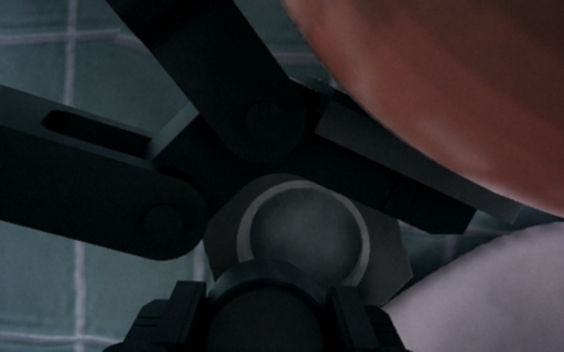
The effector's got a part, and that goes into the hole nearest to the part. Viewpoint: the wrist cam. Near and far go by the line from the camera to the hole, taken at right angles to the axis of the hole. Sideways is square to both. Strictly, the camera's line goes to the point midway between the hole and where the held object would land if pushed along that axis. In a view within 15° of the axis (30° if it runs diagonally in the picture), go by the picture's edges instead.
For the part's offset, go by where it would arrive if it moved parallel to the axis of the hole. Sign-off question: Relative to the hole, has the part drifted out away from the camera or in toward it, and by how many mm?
Out away from the camera, 18 mm
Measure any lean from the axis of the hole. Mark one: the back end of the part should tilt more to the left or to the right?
left
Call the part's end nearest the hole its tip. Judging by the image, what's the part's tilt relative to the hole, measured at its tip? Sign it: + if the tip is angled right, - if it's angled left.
-9°
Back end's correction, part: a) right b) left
b
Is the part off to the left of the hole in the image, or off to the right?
It's off to the left.
